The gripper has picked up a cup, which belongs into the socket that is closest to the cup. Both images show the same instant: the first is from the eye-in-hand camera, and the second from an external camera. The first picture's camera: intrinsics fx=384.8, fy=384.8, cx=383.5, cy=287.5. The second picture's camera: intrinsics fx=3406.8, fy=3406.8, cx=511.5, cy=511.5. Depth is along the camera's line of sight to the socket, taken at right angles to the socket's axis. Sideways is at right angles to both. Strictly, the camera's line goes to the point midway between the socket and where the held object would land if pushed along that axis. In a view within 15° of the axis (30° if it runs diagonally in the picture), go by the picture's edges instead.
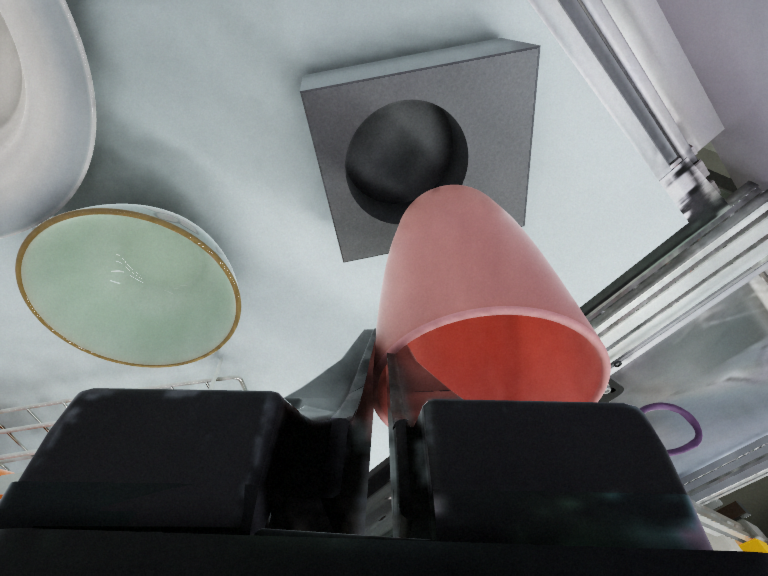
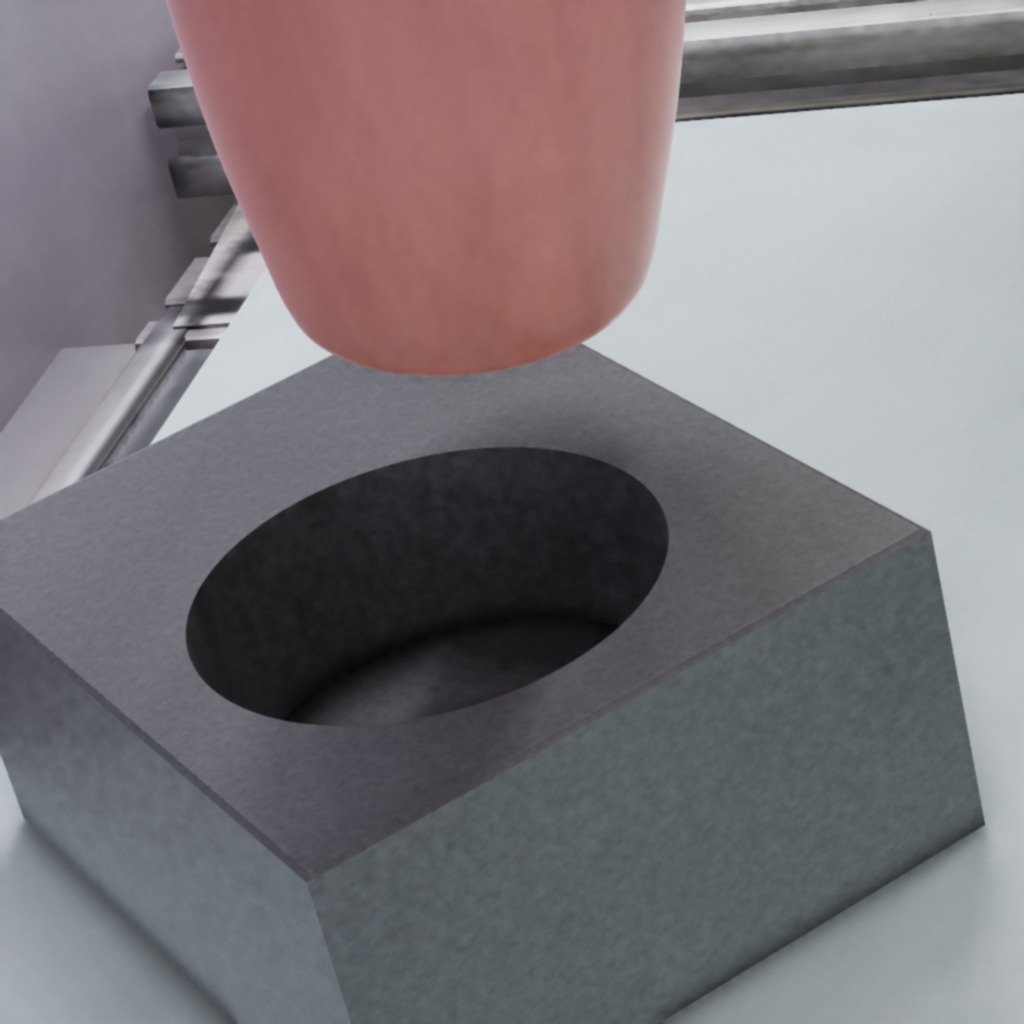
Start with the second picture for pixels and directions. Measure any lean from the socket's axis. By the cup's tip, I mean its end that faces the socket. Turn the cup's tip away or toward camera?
toward
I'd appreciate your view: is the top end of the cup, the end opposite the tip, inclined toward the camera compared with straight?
Yes
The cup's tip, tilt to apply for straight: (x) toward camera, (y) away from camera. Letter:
x
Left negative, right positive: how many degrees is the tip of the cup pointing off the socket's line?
-5°
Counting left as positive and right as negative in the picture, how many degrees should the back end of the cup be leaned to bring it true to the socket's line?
5°
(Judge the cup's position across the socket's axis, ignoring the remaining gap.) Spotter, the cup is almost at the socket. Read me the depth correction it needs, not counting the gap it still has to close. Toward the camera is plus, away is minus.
+23 mm
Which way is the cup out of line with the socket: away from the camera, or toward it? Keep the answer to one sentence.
It is out of line away from the camera.
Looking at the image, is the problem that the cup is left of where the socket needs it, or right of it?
It's right of it.
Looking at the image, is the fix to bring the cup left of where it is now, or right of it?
The fix is to bring it left.
